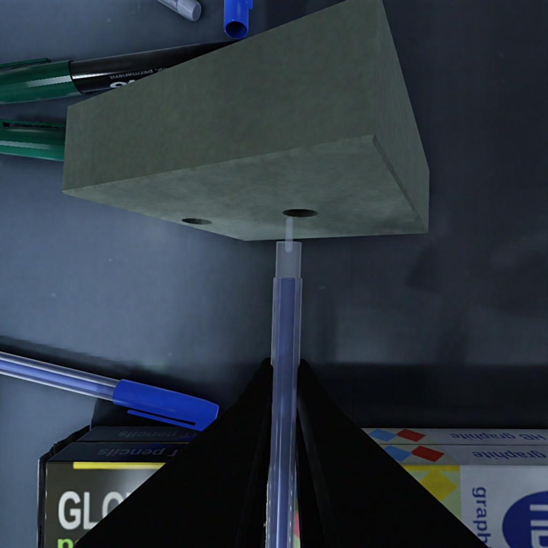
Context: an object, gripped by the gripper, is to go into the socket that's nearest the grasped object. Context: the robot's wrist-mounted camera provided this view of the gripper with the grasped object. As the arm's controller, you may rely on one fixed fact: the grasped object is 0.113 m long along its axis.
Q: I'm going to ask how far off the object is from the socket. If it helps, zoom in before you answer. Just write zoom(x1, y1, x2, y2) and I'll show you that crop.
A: zoom(220, 180, 340, 300)
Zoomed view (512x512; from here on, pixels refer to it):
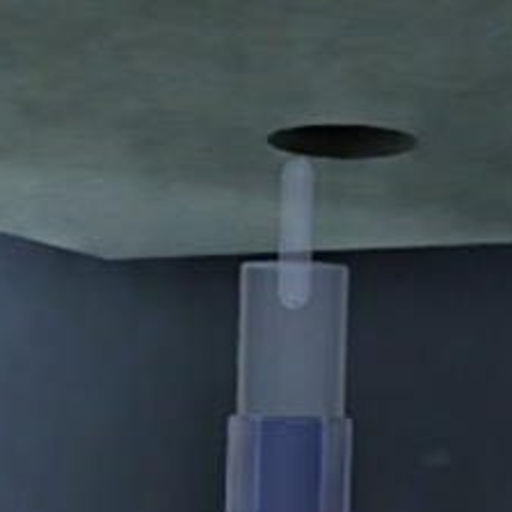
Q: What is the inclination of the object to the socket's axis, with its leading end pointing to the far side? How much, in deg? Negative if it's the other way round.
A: -3
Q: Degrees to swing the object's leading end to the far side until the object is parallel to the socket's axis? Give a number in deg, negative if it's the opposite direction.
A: 3
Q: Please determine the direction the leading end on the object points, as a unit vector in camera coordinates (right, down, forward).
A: [0.03, -1.00, -0.01]
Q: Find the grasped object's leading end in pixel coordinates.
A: x=298, y=157
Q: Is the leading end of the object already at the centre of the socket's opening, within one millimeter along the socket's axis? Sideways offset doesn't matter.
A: yes
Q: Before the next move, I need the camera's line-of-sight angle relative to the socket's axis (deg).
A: 77
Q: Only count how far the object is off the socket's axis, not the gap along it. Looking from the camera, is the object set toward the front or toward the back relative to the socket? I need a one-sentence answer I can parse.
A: It is set toward the back.
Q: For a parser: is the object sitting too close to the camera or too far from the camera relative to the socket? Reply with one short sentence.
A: It is too far from the camera.
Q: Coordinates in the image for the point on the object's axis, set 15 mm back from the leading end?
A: x=292, y=368
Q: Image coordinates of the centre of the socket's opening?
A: x=342, y=142
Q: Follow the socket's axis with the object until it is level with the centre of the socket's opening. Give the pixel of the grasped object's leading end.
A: x=298, y=155
